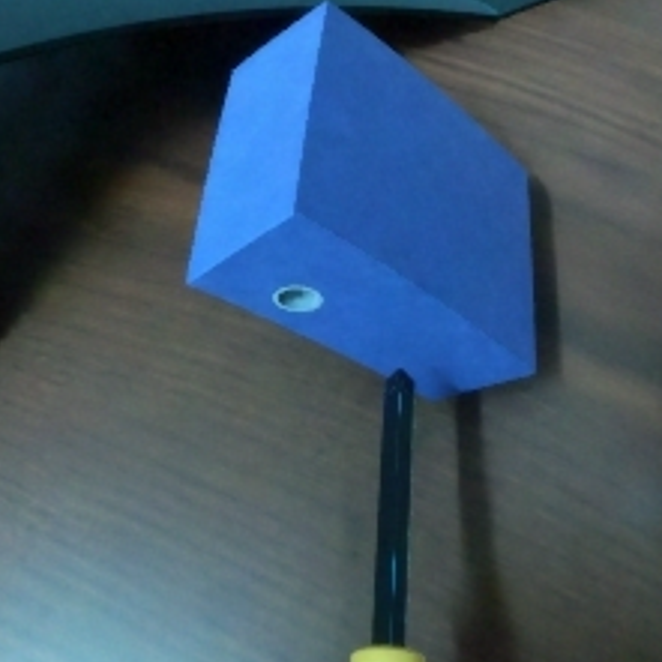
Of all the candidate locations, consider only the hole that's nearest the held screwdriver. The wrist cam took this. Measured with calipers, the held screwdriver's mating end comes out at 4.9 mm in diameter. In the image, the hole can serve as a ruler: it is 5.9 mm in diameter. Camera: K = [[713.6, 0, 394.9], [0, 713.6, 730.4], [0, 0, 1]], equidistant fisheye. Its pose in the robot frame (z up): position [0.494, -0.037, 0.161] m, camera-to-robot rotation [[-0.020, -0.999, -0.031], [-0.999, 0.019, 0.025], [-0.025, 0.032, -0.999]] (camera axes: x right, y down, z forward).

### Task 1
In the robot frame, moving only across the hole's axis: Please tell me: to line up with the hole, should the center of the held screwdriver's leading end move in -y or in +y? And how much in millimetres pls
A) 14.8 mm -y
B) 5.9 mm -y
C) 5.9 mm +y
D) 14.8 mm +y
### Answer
D
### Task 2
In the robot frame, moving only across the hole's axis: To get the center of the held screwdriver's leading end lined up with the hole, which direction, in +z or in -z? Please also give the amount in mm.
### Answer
14.3 mm +z
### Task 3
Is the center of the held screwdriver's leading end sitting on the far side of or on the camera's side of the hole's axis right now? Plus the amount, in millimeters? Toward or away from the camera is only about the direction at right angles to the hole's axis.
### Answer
12.5 mm to the far side
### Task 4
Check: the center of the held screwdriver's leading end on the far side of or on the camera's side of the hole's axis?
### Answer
far side
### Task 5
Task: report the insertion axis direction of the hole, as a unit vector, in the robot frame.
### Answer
[1.00, -0.06, 0.00]
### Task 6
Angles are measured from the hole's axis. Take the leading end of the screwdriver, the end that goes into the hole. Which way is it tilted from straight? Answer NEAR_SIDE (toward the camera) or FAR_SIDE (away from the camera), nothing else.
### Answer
FAR_SIDE
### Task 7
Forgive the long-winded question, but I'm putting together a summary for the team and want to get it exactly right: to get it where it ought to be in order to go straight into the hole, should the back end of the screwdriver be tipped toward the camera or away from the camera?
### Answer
Away
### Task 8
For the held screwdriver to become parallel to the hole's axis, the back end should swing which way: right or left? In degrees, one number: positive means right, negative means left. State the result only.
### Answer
+0.7
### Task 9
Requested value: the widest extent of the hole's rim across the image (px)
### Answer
40
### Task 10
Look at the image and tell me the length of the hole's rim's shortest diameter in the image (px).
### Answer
20
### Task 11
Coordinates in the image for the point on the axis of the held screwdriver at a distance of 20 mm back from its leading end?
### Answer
[395, 478]
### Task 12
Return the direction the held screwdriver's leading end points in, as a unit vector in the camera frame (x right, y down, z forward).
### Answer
[0.04, -0.99, 0.10]
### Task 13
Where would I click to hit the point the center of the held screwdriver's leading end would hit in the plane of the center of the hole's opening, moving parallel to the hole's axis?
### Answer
[401, 344]
